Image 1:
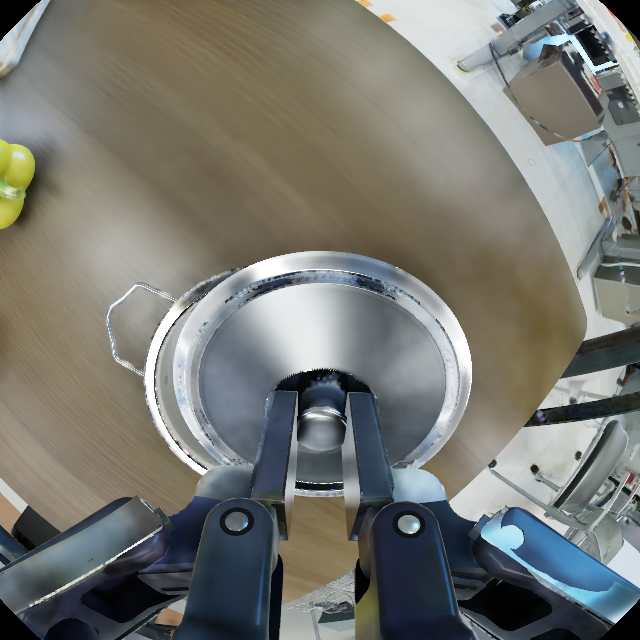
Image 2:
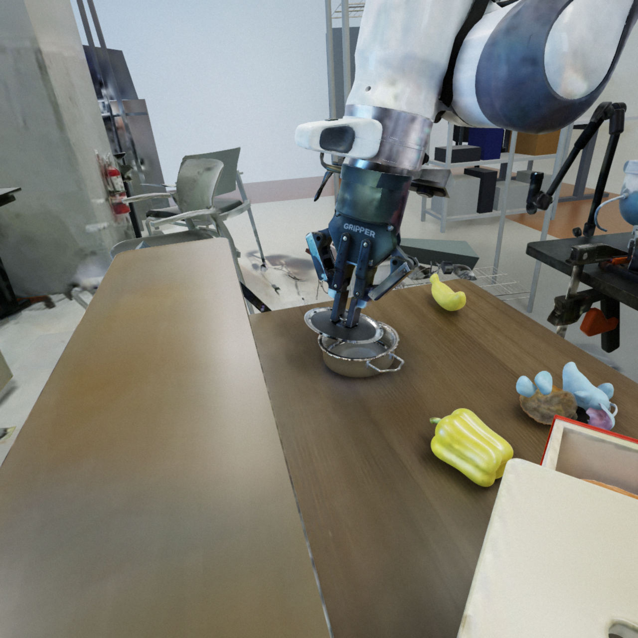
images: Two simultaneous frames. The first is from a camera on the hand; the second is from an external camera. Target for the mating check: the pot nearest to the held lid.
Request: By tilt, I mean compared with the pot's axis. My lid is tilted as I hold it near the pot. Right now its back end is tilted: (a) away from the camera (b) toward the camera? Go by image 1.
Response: a
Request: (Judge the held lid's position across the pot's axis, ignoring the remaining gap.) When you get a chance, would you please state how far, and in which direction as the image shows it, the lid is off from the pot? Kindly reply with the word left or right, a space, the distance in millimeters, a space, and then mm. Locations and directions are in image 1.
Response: right 17 mm
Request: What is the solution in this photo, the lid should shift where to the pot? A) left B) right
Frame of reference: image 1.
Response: A
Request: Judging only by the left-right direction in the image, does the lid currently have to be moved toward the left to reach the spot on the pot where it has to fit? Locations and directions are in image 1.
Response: Yes
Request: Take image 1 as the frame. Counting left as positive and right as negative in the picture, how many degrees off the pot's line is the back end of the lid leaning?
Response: 11°
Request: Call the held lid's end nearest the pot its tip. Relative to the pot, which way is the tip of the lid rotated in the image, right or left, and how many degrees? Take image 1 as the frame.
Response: Right, 11 degrees
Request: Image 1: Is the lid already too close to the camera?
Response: Yes
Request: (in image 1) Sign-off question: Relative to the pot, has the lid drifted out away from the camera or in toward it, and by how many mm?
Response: In toward the camera, 4 mm
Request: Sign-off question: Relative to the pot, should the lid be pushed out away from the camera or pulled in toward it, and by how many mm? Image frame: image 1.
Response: Out away from the camera, 4 mm
